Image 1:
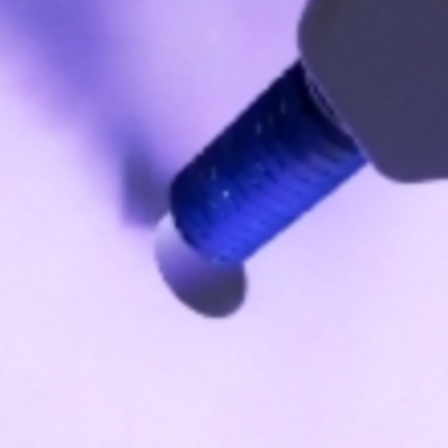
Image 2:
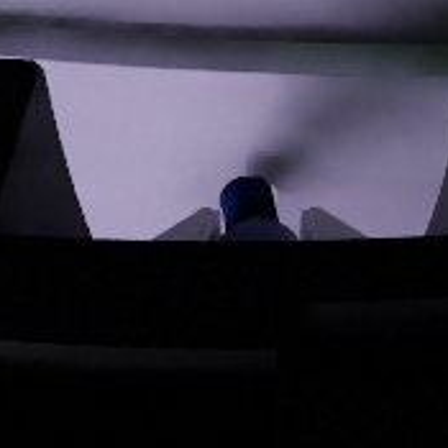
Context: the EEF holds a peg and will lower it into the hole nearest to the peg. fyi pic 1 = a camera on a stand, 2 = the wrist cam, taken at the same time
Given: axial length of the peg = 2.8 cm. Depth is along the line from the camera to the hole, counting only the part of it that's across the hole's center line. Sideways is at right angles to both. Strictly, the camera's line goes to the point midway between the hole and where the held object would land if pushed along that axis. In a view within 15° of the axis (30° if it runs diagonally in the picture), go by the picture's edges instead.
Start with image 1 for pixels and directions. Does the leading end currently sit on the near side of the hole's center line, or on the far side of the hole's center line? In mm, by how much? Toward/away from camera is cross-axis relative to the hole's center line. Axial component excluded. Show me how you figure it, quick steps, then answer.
Image 1: leading end at (210, 218), hole at (202, 262)
Image 2: leading end at (247, 198), hole at (248, 199)
Let g be the gap along the axis, d the offset away from image 1's camera, and s the offset downward in image 1
s ≈ -2.3 mm
In image 1 it looks 2.3 mm out along the axis: 0.76 g + 0.66 d + 0.01 s = 2.3
In image 2 it looks -0.2 mm across the axis (right is positive): 0.74 d - 0.68 s = -0.2
Solving: g = 5.1 mm, d = -2.4 mm
Answer: near side, 2.4 mm
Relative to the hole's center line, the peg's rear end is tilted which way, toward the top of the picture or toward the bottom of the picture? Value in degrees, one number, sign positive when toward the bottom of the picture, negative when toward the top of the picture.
-3
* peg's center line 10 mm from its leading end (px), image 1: (296, 143)
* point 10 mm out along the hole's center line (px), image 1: (289, 201)
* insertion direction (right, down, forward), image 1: [-0.65, 0.38, 0.65]
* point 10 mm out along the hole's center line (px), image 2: (254, 230)
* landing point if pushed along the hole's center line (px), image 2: (244, 182)
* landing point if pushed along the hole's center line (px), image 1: (168, 250)
